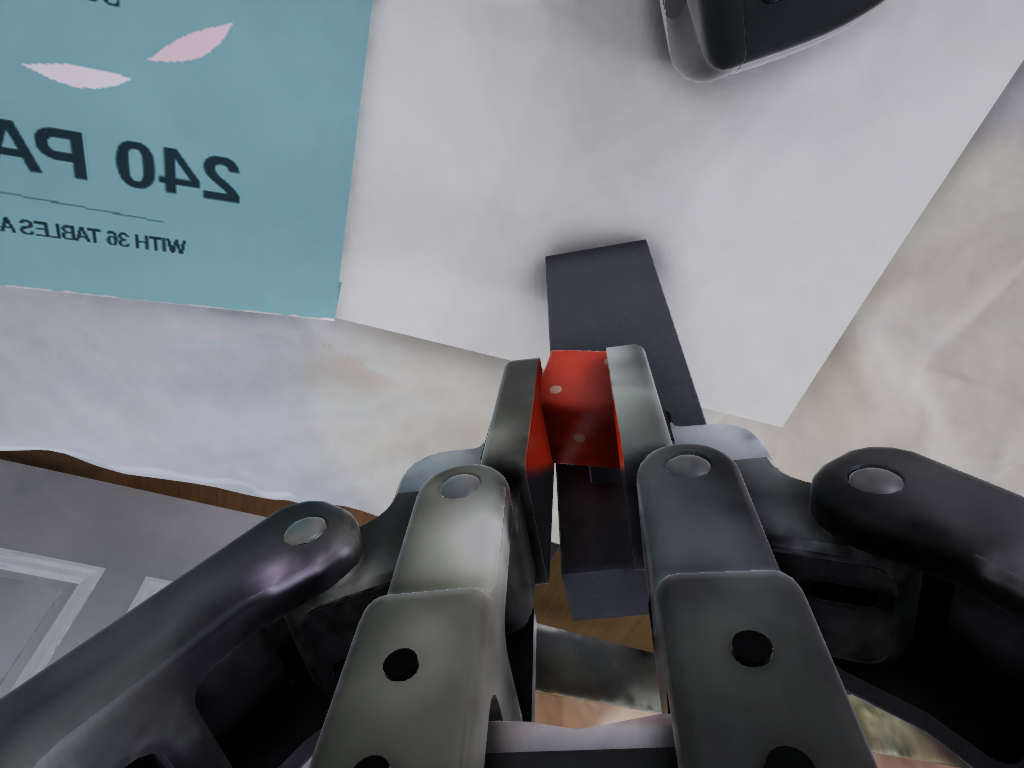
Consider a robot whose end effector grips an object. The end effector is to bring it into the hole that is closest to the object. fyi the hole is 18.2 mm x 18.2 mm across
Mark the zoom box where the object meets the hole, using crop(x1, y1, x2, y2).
crop(420, 280, 680, 540)
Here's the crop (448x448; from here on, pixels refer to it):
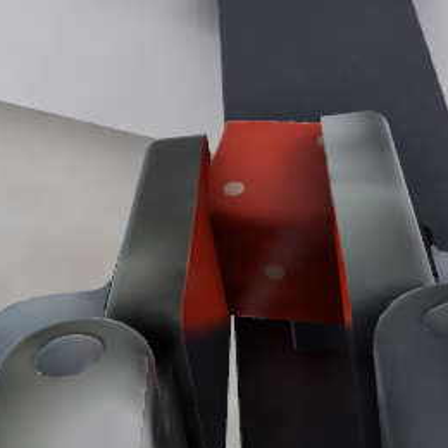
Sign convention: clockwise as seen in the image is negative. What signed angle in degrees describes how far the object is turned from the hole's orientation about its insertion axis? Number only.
-15
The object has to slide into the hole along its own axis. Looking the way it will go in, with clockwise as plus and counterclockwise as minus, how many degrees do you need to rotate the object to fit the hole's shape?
-15°
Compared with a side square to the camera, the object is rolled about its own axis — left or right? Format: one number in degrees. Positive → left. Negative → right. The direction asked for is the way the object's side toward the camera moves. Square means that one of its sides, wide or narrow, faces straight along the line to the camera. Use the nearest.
16
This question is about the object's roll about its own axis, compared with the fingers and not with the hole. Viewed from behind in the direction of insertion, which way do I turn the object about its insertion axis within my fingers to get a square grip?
Anticlockwise
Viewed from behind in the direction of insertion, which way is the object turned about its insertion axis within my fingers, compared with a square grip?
Clockwise
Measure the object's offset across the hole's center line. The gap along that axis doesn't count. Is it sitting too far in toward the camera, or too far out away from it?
Too far in toward the camera
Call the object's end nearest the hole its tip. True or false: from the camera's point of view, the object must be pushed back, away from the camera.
True
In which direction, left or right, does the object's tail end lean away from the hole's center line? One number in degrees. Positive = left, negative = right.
-1
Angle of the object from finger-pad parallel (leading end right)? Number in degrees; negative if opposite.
0
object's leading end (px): [295, 272]
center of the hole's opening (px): [365, 285]
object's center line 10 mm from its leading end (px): [287, 207]
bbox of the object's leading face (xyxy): [212, 221, 375, 330]
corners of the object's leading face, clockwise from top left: [243, 221], [375, 229], [356, 330], [212, 318]
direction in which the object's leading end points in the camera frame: [0.17, 0.76, 0.63]
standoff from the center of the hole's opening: 4.2 mm
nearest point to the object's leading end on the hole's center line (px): [362, 259]
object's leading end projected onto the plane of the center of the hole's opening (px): [300, 297]
